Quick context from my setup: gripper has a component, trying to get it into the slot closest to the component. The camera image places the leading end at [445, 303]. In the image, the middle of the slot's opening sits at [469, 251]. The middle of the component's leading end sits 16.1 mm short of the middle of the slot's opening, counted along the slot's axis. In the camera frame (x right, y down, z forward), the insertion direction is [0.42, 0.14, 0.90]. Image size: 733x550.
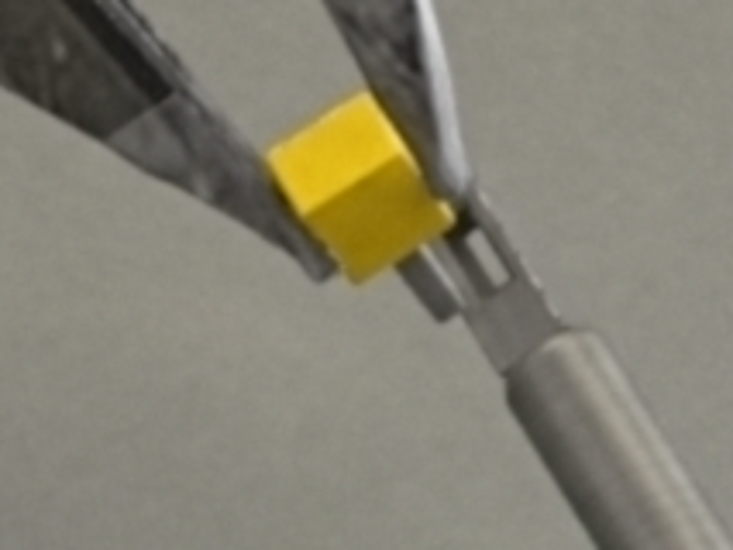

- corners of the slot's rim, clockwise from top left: [429, 226], [462, 200], [509, 276], [476, 303]
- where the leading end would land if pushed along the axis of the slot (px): [512, 324]
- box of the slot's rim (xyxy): [429, 200, 509, 303]
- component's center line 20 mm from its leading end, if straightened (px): [357, 276]

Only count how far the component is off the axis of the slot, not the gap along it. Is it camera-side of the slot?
Yes.
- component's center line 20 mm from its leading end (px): [399, 243]
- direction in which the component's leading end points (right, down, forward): [0.20, 0.31, 0.93]

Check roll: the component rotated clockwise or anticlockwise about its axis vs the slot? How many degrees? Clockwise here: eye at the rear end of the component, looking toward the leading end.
0°

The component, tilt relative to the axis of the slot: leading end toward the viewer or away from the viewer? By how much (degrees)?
9° away

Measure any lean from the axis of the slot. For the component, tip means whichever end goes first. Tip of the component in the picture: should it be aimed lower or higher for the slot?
higher

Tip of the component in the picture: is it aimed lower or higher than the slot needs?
lower
